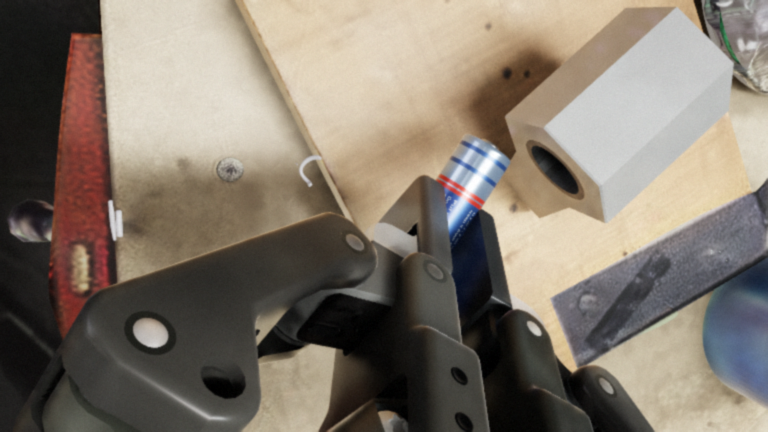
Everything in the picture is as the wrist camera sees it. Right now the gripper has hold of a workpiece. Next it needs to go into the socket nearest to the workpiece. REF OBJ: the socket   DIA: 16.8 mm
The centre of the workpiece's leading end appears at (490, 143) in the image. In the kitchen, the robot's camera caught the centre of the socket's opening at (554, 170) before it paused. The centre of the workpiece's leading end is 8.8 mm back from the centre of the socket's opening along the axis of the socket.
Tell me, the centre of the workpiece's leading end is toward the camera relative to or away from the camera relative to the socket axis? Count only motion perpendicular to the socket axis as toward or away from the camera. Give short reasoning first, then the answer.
Leading end at (490, 143), socket at (554, 170)
Gap along the axis ≈ 8.8 mm
Pushed straight in, it lands at (515, 120)
Its miss has a component of 5.6 px toward the camera
Scale that way ≈ 1.19 px/mm
Offset = 5.6 / 1.19 = 4.7 mm
So: toward
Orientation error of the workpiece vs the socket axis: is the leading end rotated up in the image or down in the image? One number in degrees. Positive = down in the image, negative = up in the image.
-15
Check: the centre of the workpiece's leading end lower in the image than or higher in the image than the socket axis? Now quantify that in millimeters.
16.1 mm higher
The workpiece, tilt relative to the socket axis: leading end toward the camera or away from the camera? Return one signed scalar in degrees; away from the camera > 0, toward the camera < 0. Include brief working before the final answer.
If it were straight, the workpiece would be seen about 75° from end-on
It's seen about 83° from end-on
Its rear end leans 83 - 75 = 8° away from the camera, so its leading end points toward the camera
So: -8
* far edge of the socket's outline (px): (546, 175)
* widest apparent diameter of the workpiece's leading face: 53 px
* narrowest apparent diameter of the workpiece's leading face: 7 px
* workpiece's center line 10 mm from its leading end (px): (469, 176)
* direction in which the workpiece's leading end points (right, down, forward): [0.53, -0.84, -0.05]
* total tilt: 17°
